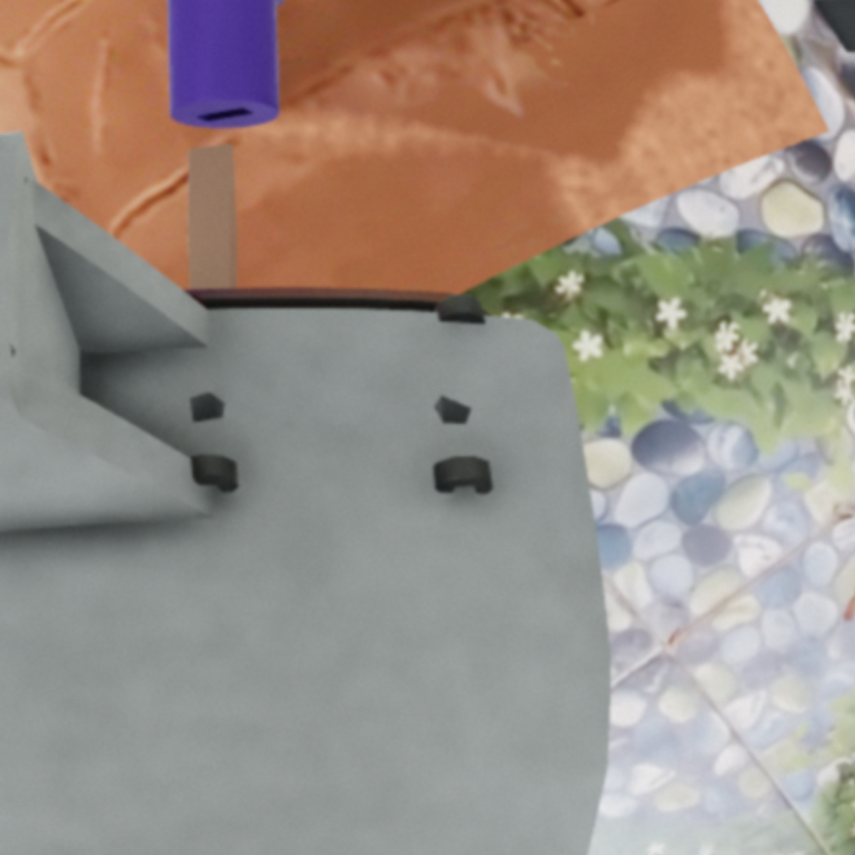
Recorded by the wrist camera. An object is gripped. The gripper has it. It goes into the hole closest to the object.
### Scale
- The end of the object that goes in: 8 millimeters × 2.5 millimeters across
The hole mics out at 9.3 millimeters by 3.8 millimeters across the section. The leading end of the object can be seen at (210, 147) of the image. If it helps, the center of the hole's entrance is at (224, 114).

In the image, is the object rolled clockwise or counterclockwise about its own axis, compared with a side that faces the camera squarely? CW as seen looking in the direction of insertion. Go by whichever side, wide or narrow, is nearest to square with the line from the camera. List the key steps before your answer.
Across its leading end, its midline runs from (189, 150) to (232, 143)
Square to the camera, that would run from (185, 147) to (235, 146)
So it's rolled about 29° counterclockwise
Answer: Counterclockwise

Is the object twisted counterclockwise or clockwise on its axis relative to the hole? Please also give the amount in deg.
4 degrees clockwise

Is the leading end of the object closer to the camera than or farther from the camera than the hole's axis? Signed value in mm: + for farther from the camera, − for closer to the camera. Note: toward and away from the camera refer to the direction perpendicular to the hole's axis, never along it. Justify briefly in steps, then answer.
Leading end at (210, 147), hole at (224, 114)
Gap along the axis ≈ 7.1 mm
Pushed straight in, it lands at (209, 108)
Its miss has a component of 6.3 px closer to the camera
Scale that way ≈ 1.63 px/mm
Offset = 6.3 / 1.63 = 3.9 mm
Answer: -3.9
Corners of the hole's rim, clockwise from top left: (194, 116), (242, 108), (254, 113), (207, 121)
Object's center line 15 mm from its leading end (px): (212, 230)
